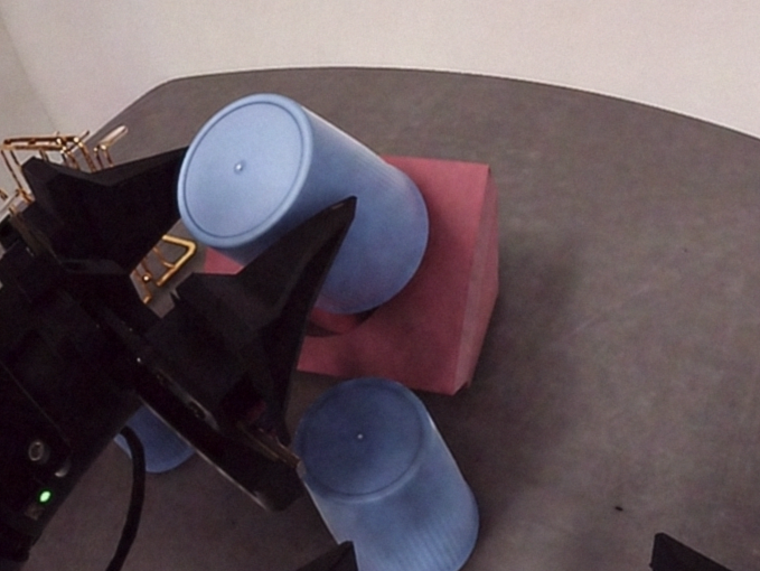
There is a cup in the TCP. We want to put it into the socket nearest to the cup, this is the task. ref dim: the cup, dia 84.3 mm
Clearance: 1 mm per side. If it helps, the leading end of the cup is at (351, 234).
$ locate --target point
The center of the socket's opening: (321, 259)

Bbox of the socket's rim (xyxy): [256, 183, 396, 336]
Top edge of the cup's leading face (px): (379, 162)
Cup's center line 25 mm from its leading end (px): (332, 223)
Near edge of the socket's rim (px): (392, 279)
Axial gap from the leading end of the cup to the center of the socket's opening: 0.0065 m
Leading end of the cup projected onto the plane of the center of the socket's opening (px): (355, 236)
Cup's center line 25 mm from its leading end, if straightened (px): (333, 228)
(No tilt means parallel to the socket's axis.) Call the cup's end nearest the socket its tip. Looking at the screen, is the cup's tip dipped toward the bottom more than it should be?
Yes
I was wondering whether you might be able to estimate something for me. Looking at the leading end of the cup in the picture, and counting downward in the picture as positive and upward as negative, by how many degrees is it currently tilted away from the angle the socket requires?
+5°
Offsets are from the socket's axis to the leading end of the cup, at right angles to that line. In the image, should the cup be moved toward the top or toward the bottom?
Bottom
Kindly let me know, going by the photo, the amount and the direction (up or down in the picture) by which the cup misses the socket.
Up, 16.9 mm
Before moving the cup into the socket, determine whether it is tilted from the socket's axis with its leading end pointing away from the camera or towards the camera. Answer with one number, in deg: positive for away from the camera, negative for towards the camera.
-3
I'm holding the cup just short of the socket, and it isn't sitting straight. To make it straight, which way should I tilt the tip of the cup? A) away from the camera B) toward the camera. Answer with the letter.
A
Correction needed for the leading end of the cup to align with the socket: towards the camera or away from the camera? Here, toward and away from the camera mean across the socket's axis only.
Away
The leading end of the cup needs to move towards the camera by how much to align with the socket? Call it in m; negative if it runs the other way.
-0.0158
